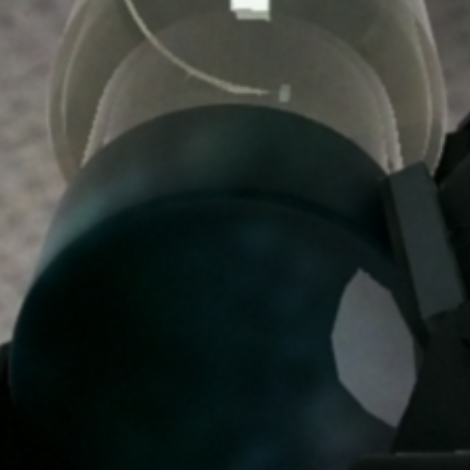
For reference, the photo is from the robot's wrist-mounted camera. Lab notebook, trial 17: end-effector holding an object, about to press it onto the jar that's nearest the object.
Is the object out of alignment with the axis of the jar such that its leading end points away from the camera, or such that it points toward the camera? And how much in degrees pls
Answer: away, 7°

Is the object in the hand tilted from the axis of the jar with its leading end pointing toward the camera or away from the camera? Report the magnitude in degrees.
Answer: away, 7°

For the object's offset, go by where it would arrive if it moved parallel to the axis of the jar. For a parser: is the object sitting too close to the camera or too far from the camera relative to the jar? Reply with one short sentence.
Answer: It is too far from the camera.

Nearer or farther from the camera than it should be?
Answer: farther

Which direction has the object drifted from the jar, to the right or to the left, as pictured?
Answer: It has drifted to the left.

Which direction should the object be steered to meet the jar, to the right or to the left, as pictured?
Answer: It should be steered to the right.
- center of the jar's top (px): [241, 234]
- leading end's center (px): [233, 274]
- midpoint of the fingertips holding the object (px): [225, 314]
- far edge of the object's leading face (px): [224, 423]
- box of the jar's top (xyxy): [70, 86, 409, 360]
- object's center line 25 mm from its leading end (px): [229, 372]
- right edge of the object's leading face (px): [418, 282]
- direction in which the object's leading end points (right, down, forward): [-0.04, -0.40, 0.92]
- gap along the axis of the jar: 6.0 mm
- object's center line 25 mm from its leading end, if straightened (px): [226, 388]
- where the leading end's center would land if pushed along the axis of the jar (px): [234, 250]
